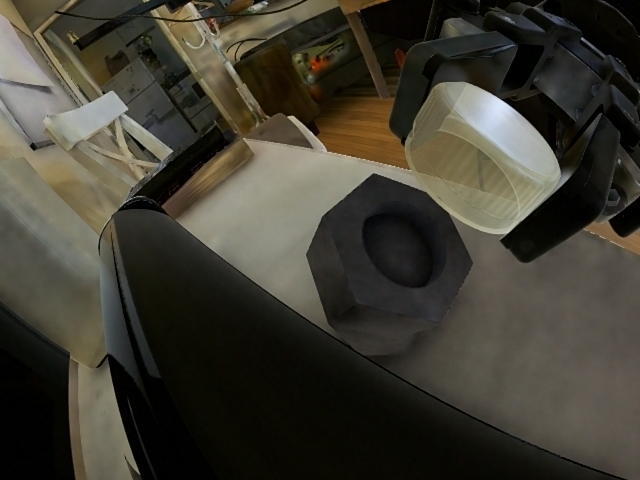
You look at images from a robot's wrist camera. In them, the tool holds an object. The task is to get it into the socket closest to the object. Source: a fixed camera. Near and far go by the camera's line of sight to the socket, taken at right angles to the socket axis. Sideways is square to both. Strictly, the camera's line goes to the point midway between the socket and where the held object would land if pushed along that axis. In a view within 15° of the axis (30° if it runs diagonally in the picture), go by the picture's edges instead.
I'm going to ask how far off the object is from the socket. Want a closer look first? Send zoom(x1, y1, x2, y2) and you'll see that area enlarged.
zoom(240, 50, 570, 380)
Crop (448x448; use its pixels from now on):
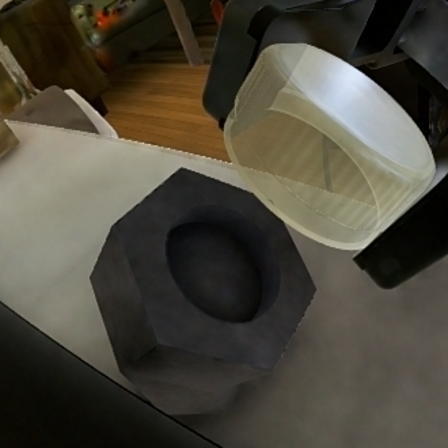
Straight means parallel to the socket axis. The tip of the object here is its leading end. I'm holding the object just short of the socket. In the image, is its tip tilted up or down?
Down
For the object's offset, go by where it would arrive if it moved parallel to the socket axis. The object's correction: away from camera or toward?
Away from the camera.
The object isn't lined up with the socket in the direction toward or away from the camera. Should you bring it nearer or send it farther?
Farther
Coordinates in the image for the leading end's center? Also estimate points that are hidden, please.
(309, 168)
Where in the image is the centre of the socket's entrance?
(227, 259)
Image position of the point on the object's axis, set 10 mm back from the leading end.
(348, 115)
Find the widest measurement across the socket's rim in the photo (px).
131
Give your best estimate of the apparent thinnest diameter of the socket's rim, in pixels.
100
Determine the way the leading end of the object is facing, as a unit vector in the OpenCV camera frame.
[-0.18, 0.52, 0.83]
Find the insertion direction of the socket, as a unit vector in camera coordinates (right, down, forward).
[-0.22, 0.45, 0.87]
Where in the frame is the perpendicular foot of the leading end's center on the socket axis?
(328, 156)
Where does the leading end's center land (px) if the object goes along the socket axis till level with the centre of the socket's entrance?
(206, 274)
